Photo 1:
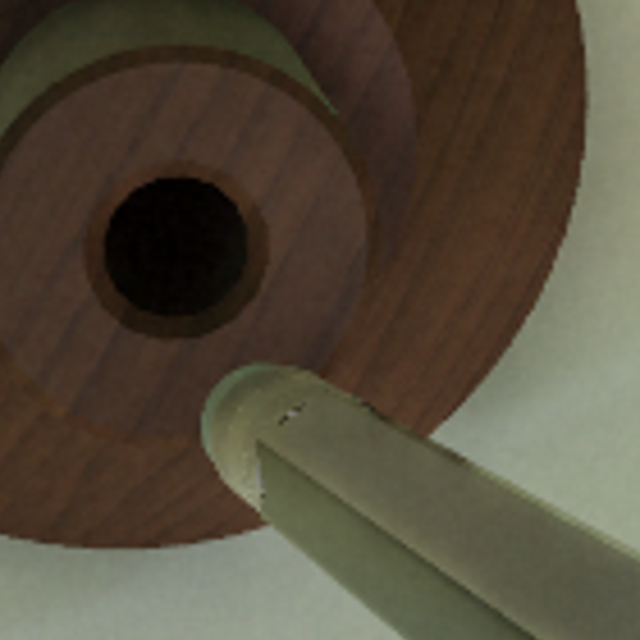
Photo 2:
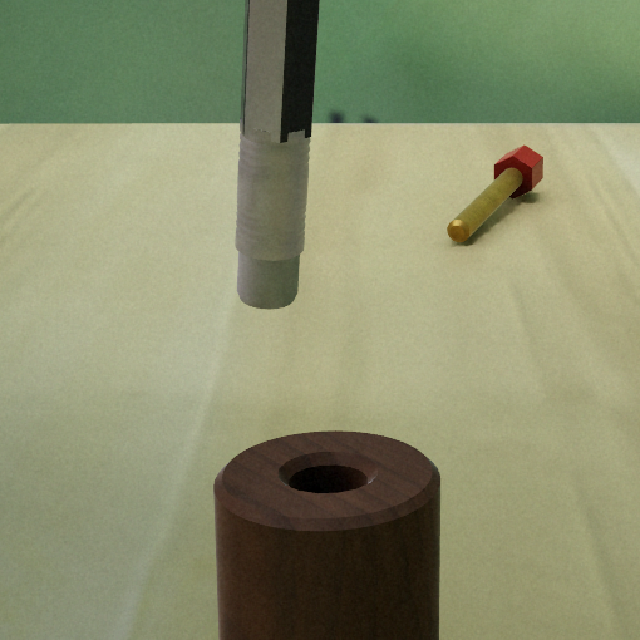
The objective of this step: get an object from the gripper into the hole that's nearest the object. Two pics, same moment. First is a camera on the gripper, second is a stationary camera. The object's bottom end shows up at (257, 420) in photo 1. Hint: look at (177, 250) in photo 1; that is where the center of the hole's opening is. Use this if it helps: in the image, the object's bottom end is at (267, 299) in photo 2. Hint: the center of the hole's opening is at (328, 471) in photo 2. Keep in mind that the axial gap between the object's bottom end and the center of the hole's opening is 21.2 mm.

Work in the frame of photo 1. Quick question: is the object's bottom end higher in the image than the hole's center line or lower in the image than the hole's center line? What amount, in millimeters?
Lower, 5.6 mm
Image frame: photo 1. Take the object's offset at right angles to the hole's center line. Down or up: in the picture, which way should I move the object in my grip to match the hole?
up
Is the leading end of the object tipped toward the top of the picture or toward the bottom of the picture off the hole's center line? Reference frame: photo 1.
Down
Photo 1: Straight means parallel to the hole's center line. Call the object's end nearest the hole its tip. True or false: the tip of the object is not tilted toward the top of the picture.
True
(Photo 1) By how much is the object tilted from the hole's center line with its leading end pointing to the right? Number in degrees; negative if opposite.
-6
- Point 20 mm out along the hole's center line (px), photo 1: (193, 321)
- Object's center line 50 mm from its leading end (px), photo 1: (481, 572)
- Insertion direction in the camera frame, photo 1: [-0.23, -0.10, 0.97]
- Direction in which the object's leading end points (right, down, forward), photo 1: [-0.33, 0.03, 0.94]
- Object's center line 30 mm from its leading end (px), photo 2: (280, 37)
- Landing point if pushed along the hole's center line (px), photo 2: (271, 476)
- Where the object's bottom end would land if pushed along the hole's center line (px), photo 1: (232, 335)
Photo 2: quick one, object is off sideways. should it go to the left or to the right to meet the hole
to the right
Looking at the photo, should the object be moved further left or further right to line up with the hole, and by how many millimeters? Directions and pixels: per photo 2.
Further right, 6.5 mm
